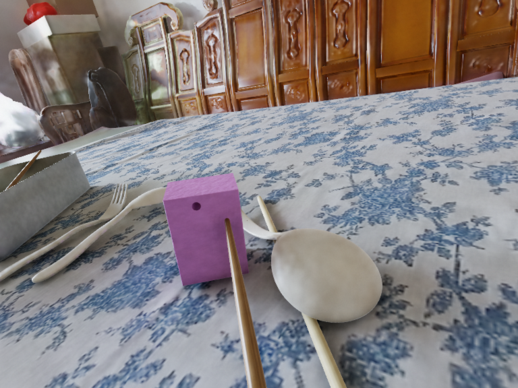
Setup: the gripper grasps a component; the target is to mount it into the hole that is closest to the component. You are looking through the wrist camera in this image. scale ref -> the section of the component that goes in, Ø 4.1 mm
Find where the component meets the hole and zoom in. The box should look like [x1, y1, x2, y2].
[160, 150, 280, 270]
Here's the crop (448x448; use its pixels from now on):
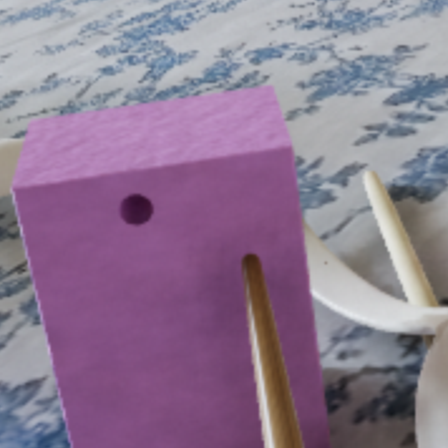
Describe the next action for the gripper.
Tilt the component's back end 9 degrees nearer to the camera, pivoting on its leading end. Move the component 16.6 mm to the left and 8.8 mm nearer to the camera. Then push it straight in.
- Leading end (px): [250, 259]
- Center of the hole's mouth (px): [136, 209]
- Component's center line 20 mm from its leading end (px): [264, 339]
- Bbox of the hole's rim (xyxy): [118, 194, 153, 225]
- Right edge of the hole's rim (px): [153, 208]
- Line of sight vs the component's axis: 35 degrees
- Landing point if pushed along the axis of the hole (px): [248, 250]
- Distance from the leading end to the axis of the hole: 18.8 mm
